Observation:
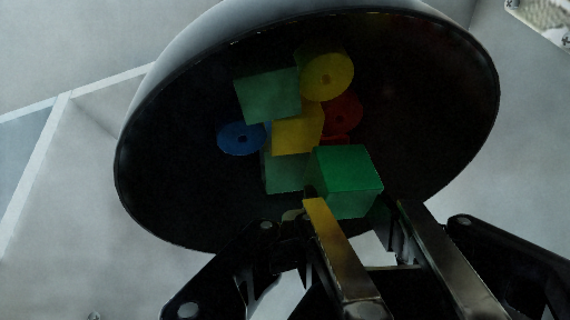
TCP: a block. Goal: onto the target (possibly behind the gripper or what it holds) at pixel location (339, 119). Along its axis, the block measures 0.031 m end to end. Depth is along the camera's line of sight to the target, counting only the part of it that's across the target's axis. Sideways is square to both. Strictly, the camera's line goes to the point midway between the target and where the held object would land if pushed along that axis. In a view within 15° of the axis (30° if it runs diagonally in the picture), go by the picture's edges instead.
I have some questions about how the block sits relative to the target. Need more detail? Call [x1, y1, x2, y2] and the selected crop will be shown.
[230, 90, 410, 270]
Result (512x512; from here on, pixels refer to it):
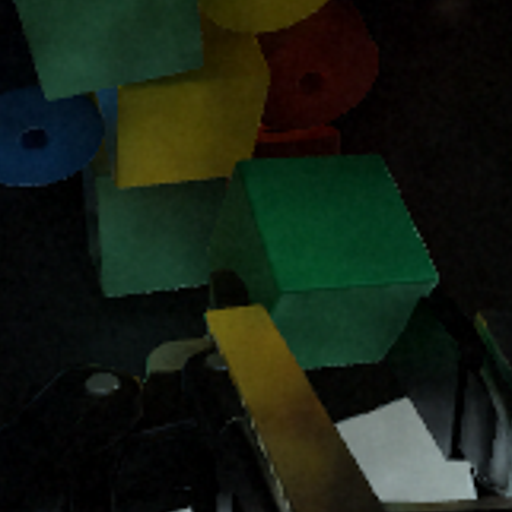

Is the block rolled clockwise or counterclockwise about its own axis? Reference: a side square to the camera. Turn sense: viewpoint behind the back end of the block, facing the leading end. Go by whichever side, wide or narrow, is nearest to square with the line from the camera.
Clockwise
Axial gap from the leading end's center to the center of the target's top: 26.9 mm
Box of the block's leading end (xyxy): [205, 151, 382, 251]
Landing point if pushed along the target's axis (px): [256, 115]
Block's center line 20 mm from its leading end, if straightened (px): [318, 281]
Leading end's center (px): [289, 204]
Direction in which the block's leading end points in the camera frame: [-0.18, -0.77, 0.61]

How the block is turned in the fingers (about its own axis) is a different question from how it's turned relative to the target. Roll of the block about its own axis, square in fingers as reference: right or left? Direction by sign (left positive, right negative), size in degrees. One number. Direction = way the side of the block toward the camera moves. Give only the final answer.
-9

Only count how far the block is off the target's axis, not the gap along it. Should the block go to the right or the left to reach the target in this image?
The right
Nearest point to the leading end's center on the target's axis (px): [352, 172]
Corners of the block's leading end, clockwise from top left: [235, 157], [382, 151], [334, 243], [205, 251]
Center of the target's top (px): [312, 83]

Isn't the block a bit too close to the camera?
No

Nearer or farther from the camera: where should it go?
nearer
